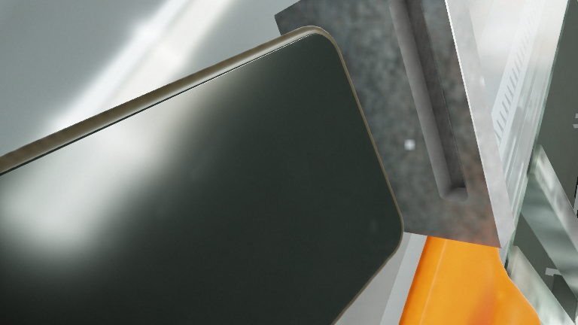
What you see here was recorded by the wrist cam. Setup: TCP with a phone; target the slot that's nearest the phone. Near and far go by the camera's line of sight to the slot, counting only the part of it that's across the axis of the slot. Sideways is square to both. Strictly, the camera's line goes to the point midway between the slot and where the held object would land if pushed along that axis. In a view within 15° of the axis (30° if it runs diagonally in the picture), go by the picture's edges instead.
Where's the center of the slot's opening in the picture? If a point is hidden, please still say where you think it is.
(430, 106)
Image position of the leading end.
(364, 138)
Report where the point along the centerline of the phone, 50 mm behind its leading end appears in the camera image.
(246, 230)
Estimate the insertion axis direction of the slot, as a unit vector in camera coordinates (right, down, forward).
[0.70, -0.44, 0.56]
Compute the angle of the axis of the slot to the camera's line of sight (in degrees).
33 degrees
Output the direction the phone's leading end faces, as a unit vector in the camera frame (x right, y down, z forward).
[0.70, -0.49, 0.53]
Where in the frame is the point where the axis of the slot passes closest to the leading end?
(380, 143)
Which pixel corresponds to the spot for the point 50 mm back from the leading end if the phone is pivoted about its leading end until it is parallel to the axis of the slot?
(243, 221)
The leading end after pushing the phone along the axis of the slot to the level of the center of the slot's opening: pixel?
(414, 103)
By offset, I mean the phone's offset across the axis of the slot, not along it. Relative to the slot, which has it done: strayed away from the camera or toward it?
away
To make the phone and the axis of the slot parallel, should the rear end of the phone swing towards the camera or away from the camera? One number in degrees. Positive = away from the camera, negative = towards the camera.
-2
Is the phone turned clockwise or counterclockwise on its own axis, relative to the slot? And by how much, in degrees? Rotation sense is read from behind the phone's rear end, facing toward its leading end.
counterclockwise, 1 degree
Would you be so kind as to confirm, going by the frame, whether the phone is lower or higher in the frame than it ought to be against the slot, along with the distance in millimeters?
Higher, 4.1 mm
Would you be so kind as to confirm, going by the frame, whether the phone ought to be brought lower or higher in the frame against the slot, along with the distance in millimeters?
Lower, 4.1 mm
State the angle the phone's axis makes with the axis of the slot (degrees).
3 degrees
